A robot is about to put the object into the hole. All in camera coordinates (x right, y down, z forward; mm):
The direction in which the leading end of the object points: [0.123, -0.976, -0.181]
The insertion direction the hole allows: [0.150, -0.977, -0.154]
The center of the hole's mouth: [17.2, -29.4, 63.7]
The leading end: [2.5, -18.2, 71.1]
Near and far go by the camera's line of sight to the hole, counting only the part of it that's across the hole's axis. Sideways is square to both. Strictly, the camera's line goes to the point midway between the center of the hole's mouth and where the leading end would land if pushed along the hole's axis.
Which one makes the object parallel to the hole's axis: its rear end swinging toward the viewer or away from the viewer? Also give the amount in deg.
Toward, 2 degrees
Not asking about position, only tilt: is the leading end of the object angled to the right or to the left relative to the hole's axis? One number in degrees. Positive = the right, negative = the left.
-1
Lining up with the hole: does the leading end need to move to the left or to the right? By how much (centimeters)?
Right, 1.3 cm
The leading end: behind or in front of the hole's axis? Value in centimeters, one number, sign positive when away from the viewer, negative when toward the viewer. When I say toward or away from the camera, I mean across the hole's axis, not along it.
+0.4
